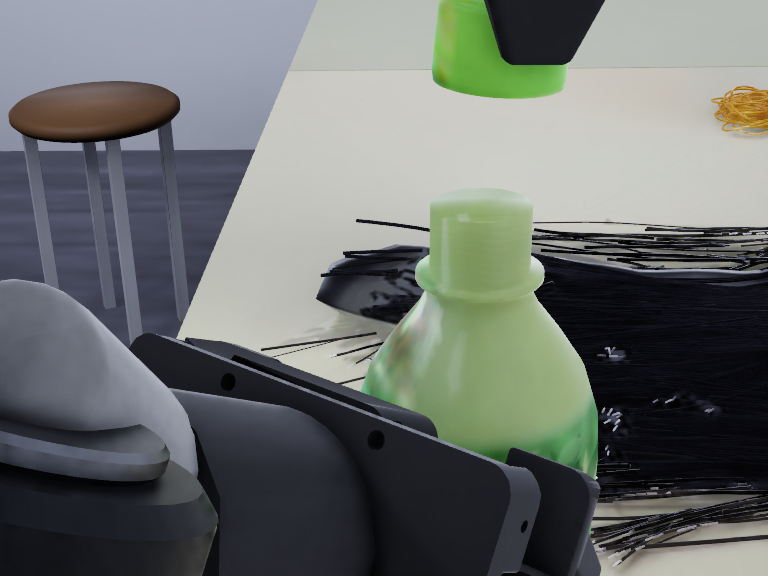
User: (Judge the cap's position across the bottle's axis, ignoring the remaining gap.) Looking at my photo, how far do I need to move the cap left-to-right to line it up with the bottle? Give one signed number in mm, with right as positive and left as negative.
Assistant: -3.2 mm

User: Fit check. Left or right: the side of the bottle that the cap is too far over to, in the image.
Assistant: Right

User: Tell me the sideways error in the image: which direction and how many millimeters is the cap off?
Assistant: Right, 3.2 mm

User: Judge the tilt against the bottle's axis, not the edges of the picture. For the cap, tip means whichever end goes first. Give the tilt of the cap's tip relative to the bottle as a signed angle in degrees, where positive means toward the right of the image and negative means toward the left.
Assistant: -3°

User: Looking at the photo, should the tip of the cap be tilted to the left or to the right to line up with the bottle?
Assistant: To the right.

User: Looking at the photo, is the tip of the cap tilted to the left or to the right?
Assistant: To the left.

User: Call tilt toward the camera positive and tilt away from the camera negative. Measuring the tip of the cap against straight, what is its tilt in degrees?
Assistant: +2°

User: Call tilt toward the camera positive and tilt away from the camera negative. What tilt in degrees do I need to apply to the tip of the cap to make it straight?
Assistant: -2°

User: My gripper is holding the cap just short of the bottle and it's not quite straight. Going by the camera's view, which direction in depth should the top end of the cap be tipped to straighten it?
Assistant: Toward the camera
